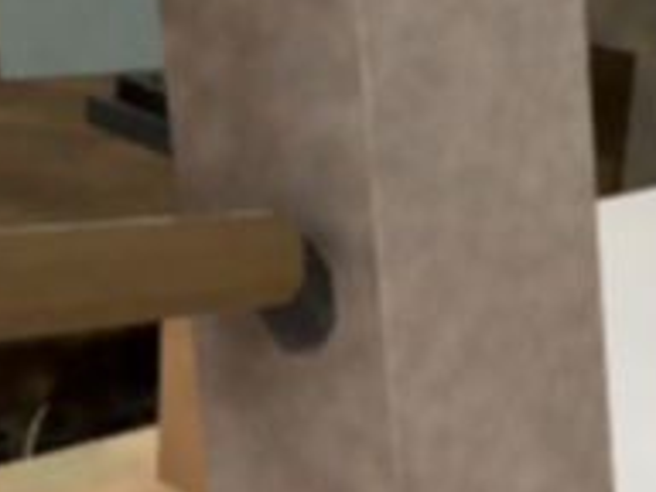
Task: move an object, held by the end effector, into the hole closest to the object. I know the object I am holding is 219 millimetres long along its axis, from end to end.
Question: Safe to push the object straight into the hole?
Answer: Not yet. Swing the object's tail end 3.9° down in the image, pivoting on its leading end. Move the object 0.0037 m down in the image and 0.0038 m away from the camera. Then push it straight in.
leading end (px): (275,257)
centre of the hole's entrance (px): (294,293)
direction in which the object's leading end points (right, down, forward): [0.62, -0.07, 0.78]
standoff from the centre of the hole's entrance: 0.0039 m
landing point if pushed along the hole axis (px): (310,251)
